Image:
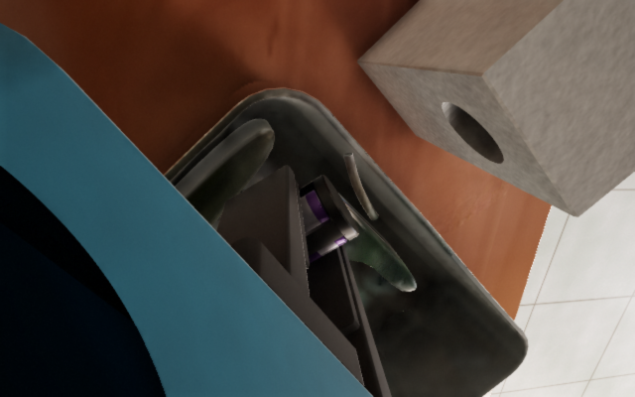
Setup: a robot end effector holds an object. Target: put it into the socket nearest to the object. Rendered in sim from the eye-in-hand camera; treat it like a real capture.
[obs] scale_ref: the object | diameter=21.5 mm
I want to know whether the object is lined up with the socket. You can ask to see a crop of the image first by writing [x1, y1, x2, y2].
[250, 10, 530, 290]
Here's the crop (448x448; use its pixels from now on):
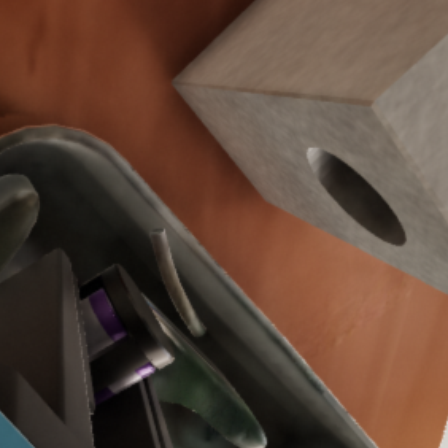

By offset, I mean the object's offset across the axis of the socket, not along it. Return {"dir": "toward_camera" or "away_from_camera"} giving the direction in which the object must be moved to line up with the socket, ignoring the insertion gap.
{"dir": "away_from_camera"}

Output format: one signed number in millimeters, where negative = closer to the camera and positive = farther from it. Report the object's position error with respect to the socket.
-2.8

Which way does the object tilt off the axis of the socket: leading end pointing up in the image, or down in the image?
down

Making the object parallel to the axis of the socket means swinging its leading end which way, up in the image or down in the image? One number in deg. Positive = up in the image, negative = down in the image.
11
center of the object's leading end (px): [146, 310]
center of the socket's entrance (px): [354, 197]
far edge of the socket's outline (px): [340, 206]
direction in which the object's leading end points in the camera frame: [0.85, -0.51, -0.15]
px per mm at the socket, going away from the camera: 1.5
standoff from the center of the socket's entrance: 42.4 mm
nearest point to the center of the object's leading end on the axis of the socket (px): [183, 349]
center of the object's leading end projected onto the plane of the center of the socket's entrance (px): [318, 154]
